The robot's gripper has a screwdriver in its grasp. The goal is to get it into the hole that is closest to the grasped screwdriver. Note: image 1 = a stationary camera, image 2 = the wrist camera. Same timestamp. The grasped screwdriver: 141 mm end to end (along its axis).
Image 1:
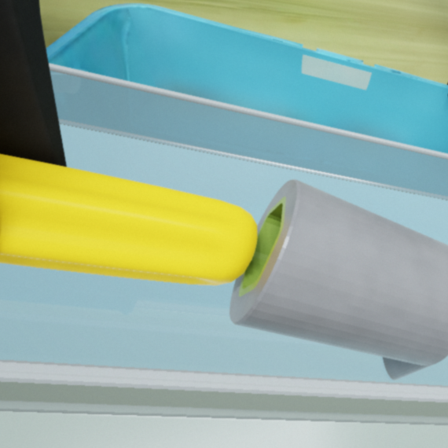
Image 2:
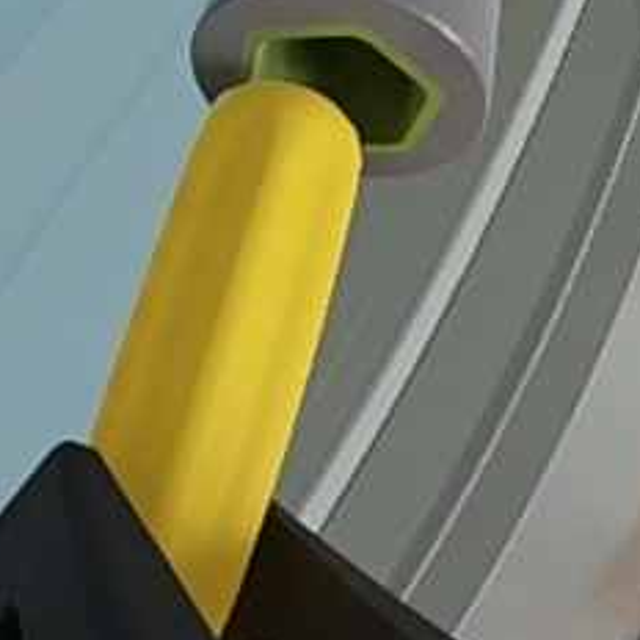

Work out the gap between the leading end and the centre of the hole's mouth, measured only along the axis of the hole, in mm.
1
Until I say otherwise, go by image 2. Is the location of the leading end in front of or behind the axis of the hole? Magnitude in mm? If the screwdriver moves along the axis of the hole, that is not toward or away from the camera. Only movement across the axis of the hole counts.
2 mm behind
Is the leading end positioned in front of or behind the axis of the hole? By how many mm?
2 mm behind
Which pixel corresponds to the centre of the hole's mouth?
(335, 95)
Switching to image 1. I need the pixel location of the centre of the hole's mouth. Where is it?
(262, 244)
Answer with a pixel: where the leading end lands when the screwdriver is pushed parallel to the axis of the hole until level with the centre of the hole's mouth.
(256, 249)
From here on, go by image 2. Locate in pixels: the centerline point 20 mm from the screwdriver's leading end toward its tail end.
(238, 280)
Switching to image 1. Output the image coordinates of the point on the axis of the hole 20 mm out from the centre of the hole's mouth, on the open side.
(168, 213)
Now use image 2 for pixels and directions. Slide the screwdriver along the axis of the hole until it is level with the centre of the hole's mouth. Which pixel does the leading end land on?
(295, 96)
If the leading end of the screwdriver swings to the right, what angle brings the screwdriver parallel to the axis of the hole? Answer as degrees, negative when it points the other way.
0
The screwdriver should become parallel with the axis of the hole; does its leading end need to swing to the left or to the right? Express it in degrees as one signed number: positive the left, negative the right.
0
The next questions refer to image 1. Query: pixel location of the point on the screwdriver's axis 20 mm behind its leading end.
(154, 232)
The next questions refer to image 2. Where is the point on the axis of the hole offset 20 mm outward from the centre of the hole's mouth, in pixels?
(288, 268)
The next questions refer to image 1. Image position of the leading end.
(252, 248)
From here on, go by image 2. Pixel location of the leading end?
(293, 102)
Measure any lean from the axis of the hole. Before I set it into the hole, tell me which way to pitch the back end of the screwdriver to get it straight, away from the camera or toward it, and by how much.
Toward the camera by 8°
